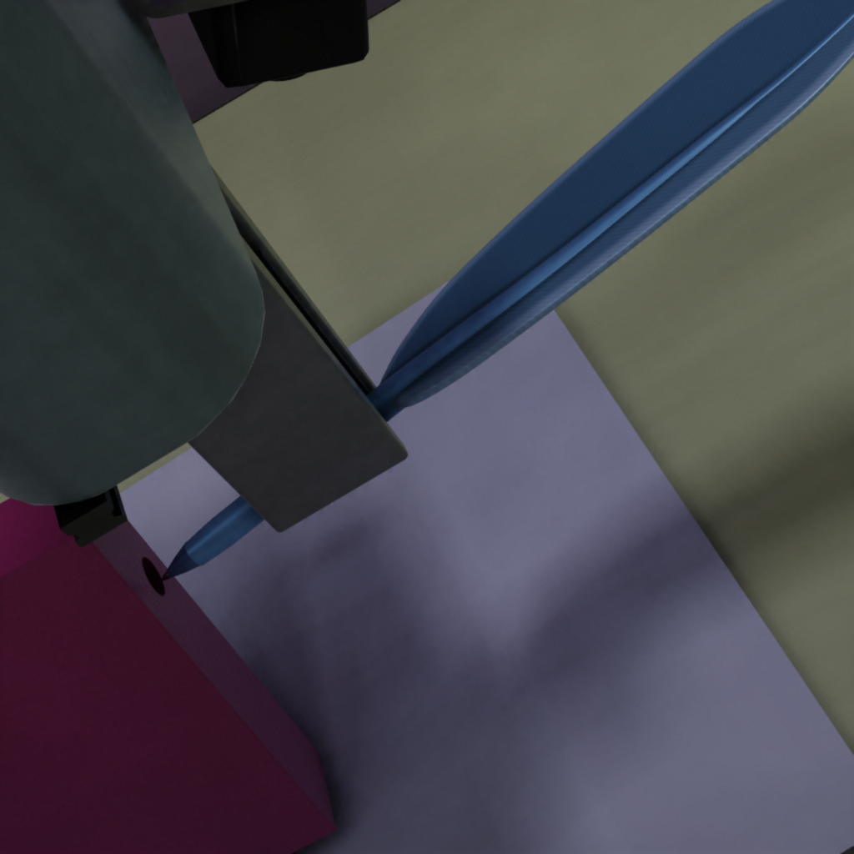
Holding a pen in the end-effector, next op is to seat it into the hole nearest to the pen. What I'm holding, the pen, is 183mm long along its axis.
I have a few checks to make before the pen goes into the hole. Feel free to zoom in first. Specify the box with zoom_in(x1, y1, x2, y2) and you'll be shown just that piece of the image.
zoom_in(70, 440, 300, 670)
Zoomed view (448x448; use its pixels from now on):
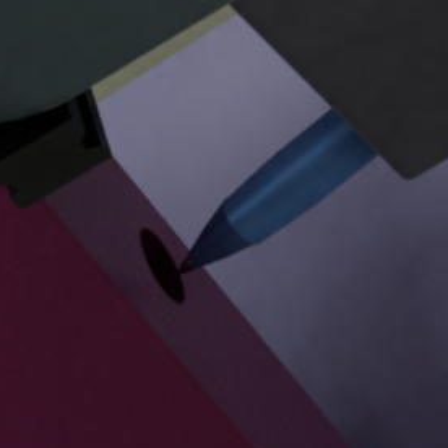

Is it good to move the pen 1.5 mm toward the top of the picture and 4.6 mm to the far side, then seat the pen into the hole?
Not yet. Swing the pen's back end 10° toward the bottom of the picture and 7° to the far side, pivoting on its leading end. Then make that move, and slide it straight in.

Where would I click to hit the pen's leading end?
(179, 272)

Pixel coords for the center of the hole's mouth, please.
(162, 265)

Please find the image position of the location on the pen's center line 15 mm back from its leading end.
(284, 186)

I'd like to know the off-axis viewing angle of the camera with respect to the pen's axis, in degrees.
67

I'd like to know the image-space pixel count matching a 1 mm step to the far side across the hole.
2.7

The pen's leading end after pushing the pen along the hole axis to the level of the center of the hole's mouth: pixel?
(157, 284)

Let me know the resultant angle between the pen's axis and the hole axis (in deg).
12
